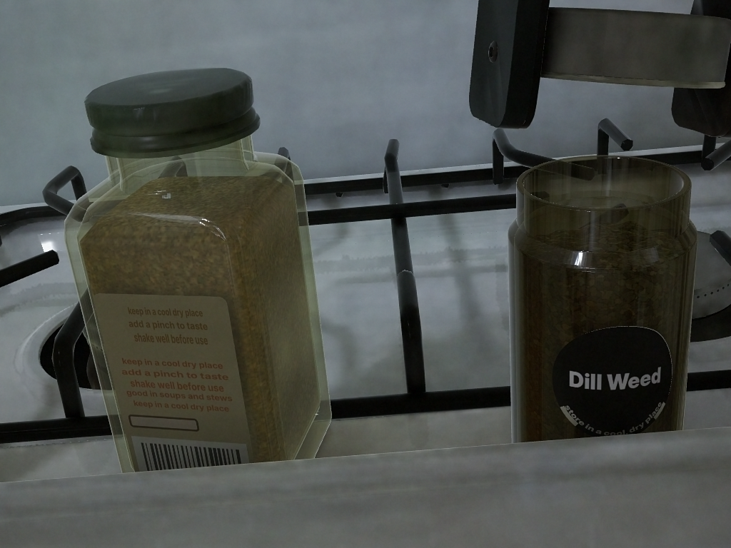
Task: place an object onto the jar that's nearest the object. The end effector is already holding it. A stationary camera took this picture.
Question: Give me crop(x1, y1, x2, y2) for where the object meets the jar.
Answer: crop(381, 30, 731, 380)
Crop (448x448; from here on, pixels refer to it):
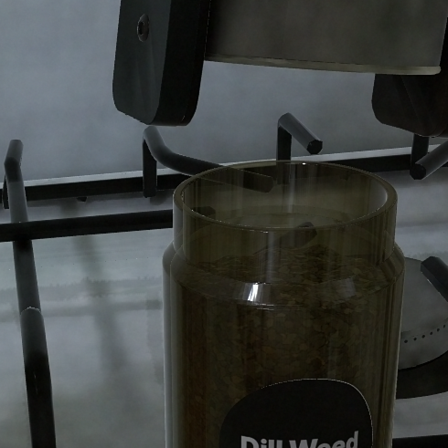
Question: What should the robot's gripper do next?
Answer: Swing the object's back end 6° left and 11° to the near side, pivoting on its leading end. Shift the object 2 mm left and 5 mm to the far side. Then guide it straight on.
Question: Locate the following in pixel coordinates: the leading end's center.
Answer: (296, 63)
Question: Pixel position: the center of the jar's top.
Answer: (282, 192)
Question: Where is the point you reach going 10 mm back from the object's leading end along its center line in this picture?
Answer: (304, 1)
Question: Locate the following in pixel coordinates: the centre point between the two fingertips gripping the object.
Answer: (286, 132)
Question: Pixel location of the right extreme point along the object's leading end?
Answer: (439, 73)
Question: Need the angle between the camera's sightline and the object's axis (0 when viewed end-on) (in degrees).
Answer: 88
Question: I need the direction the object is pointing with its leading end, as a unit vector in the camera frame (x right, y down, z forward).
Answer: [-0.06, 0.96, 0.27]
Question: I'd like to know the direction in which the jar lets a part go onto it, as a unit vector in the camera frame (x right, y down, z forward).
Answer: [0.09, 0.91, 0.41]
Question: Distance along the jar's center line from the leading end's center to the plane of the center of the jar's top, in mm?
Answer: 24 mm
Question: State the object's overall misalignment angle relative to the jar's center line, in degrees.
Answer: 12
